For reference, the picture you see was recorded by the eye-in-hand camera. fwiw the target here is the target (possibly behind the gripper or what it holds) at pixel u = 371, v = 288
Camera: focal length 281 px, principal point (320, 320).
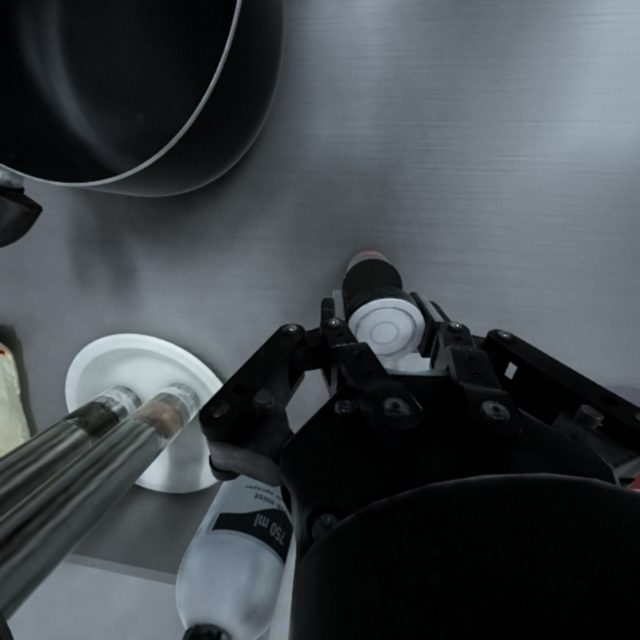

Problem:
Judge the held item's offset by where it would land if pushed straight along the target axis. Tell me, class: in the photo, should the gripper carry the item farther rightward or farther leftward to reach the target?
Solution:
It should carry it farther leftward.
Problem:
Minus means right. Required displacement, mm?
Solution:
3 mm
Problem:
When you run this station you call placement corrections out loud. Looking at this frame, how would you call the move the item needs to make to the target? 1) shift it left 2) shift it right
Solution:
1
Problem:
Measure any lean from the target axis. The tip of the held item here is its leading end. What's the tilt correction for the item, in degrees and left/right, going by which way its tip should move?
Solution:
7° right
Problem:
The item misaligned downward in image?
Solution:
Yes
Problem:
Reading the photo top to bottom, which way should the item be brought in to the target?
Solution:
Toward the top
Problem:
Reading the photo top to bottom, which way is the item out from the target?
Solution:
Toward the bottom
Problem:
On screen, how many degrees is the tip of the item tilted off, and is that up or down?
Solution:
17°, up
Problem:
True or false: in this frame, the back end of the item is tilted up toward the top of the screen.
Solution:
False
